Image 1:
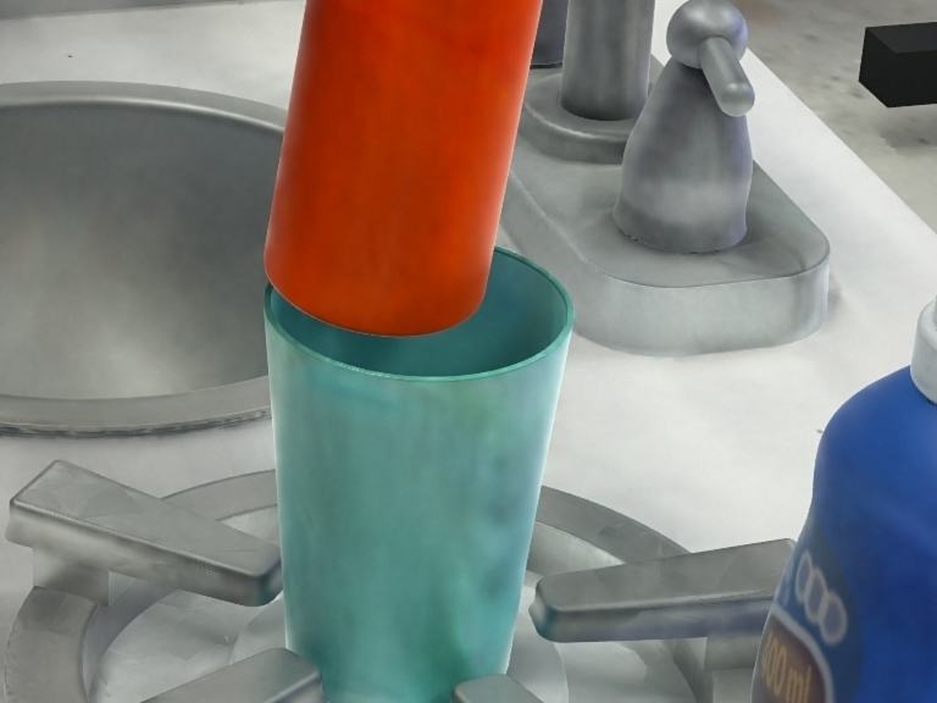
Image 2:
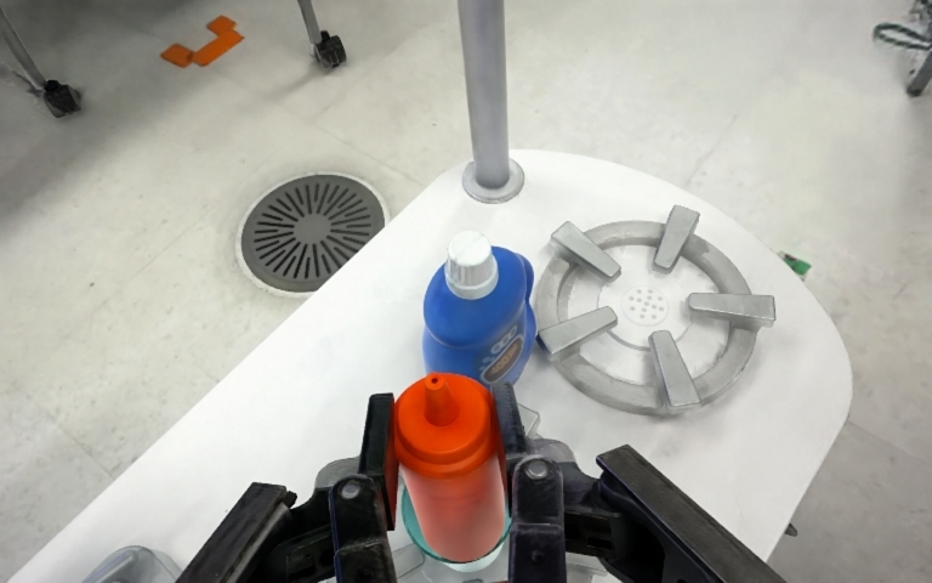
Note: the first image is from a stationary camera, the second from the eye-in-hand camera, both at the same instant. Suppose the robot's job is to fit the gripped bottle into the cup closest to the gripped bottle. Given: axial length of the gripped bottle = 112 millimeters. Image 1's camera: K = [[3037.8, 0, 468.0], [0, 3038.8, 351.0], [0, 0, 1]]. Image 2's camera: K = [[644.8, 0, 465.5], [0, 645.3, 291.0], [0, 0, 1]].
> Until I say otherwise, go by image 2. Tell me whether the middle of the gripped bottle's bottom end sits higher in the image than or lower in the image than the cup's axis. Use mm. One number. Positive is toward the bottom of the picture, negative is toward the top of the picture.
7.4
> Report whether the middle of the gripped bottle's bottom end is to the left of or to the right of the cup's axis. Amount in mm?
2.0 mm right
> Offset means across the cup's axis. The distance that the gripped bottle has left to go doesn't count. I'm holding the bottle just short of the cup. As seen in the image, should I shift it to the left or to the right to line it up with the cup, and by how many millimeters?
To the left, 2.0 mm
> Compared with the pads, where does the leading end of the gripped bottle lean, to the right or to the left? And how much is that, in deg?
2° right
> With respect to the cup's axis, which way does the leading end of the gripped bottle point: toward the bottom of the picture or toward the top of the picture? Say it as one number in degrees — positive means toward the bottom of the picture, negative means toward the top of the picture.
7
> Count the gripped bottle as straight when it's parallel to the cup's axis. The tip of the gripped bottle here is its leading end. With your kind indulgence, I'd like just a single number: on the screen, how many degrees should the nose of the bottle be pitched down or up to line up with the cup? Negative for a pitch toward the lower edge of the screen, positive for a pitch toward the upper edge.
+7°
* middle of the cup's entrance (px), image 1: [419, 303]
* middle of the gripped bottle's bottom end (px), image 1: [373, 278]
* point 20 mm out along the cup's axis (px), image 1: [426, 187]
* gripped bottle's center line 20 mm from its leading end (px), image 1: [393, 168]
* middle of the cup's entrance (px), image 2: [458, 501]
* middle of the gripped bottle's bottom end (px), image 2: [462, 518]
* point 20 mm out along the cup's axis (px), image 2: [454, 489]
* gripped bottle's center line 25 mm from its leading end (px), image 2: [458, 495]
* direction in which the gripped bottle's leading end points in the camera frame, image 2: [0.06, 0.62, 0.78]
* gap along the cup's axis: 2.8 mm
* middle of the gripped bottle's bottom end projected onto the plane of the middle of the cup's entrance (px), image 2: [463, 519]
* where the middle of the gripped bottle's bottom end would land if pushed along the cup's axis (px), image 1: [372, 294]
